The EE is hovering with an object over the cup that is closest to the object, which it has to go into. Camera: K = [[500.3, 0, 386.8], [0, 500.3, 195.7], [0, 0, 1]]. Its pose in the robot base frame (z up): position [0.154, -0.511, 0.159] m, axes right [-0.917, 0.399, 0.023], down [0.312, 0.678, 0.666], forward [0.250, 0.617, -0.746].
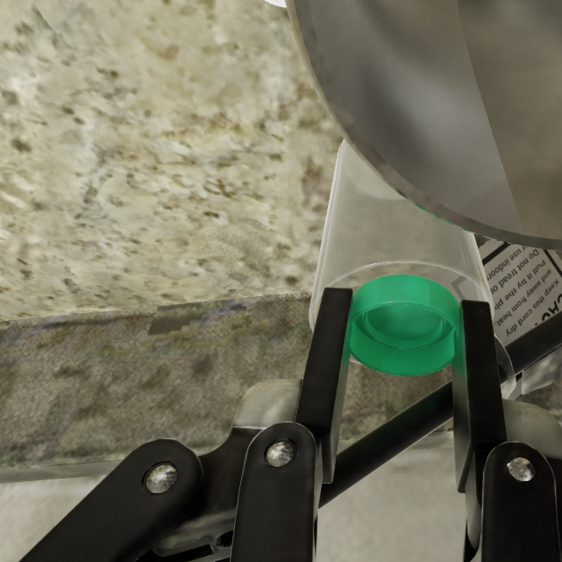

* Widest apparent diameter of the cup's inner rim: 175 px
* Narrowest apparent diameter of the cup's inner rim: 102 px
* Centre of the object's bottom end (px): (404, 312)
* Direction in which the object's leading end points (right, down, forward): [0.07, -0.60, 0.79]
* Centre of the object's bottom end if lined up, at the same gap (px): (402, 335)
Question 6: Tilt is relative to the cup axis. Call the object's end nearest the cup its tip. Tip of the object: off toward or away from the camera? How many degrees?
Away, 4.8°
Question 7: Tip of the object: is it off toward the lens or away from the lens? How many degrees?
Away from the lens, 4.8°
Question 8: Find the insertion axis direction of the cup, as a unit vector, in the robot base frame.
[0.00, 0.00, -1.00]
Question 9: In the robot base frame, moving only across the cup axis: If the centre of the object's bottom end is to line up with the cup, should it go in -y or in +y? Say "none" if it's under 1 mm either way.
+y
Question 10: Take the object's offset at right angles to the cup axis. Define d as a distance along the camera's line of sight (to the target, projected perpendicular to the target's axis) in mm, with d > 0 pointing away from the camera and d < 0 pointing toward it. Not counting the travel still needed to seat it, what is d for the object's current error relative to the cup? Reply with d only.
-11
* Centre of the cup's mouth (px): (401, 321)
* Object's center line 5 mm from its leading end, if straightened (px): (405, 328)
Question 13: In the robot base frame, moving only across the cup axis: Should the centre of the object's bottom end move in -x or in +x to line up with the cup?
+x
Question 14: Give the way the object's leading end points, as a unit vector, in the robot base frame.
[-0.06, 0.11, -0.99]
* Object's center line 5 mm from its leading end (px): (403, 327)
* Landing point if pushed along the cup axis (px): (403, 298)
